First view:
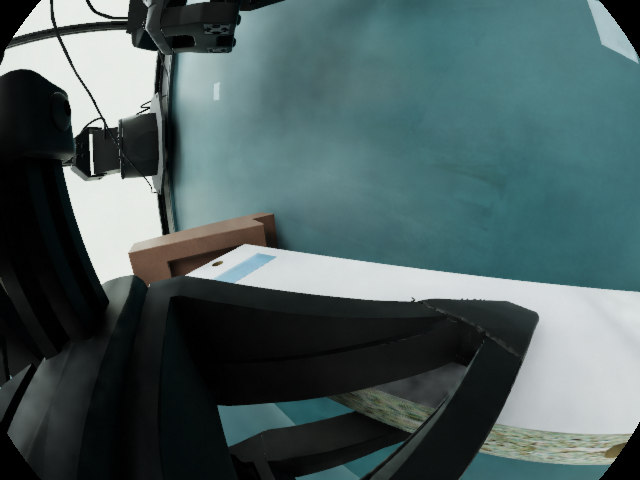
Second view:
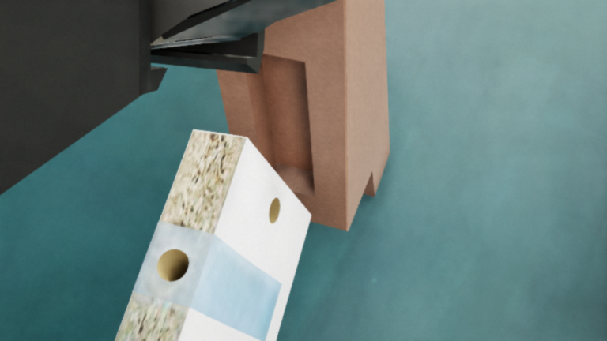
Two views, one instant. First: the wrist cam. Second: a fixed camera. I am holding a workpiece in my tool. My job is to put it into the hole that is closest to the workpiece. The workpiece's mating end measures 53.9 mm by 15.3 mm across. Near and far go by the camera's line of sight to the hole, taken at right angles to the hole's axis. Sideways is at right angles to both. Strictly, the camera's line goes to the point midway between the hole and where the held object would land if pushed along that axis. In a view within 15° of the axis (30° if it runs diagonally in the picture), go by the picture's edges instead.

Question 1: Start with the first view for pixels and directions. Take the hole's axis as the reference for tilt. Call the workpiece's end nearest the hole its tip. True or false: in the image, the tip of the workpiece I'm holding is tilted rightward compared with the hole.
False
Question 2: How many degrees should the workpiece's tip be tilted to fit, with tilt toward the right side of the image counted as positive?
19°
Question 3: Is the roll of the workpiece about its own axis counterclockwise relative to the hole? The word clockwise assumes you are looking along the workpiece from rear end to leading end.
yes
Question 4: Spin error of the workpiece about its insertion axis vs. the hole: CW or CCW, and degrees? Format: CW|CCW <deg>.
CCW 8
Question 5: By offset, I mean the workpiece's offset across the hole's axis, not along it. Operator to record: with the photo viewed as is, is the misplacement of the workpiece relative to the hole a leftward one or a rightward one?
Rightward
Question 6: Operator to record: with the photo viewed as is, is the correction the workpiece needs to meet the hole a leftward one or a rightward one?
Leftward
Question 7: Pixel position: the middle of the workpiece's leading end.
[215, 272]
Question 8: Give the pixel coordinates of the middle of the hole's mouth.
[209, 264]
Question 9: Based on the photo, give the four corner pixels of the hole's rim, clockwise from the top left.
[166, 261], [246, 243], [249, 267], [173, 286]
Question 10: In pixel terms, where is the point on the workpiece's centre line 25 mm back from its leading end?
[236, 280]
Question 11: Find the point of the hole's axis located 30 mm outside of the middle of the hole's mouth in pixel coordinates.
[217, 279]
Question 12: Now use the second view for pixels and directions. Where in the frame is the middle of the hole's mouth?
[282, 130]
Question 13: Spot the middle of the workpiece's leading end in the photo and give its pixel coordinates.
[259, 176]
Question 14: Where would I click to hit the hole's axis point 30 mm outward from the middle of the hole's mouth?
[240, 207]
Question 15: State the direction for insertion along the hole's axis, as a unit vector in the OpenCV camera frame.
[0.35, -0.72, 0.59]
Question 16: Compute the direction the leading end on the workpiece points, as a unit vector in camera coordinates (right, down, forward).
[0.27, -0.90, 0.33]
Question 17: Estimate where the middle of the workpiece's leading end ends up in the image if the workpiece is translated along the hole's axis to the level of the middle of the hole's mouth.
[283, 133]
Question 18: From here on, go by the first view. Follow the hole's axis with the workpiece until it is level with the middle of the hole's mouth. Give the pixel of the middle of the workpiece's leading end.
[210, 264]
